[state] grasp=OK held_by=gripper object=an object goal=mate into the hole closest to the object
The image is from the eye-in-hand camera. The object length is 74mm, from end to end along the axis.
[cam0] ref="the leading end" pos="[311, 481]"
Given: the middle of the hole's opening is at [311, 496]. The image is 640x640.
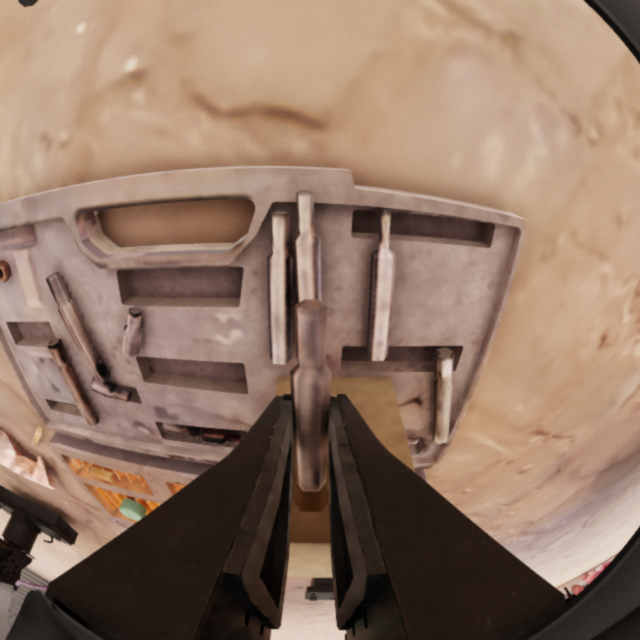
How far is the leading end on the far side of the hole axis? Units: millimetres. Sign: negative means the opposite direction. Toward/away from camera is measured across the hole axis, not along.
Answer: 3
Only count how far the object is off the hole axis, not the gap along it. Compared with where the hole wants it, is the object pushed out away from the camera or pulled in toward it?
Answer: Pushed out
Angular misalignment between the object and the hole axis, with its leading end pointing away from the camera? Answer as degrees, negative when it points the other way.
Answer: -2
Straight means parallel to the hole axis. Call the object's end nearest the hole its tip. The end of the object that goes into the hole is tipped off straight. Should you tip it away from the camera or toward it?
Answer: away
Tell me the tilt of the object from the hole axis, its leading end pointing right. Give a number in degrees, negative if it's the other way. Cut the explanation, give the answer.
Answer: 0
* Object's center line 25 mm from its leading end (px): [310, 441]
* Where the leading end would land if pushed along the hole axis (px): [310, 489]
